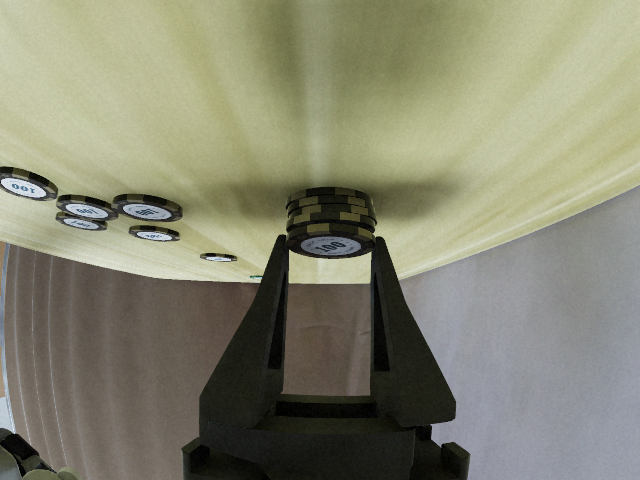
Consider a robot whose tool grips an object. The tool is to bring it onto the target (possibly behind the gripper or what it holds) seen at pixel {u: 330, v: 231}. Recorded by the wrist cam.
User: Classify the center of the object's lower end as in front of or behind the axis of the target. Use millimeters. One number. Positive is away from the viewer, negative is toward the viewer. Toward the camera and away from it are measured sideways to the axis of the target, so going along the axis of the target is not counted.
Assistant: 0
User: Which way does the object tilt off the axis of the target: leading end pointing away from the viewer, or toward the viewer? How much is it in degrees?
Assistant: 7 degrees away
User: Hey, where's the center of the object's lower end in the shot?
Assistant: [330, 240]
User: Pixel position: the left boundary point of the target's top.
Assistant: [286, 232]
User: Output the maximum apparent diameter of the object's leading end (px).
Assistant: 90
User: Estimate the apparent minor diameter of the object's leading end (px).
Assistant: 30
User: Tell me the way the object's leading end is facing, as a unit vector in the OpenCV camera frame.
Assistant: [0.03, -0.94, 0.33]
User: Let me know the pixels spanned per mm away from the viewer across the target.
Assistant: 0.5
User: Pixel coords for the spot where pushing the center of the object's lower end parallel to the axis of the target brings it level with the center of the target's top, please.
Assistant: [330, 232]
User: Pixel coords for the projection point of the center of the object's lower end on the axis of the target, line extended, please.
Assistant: [330, 240]
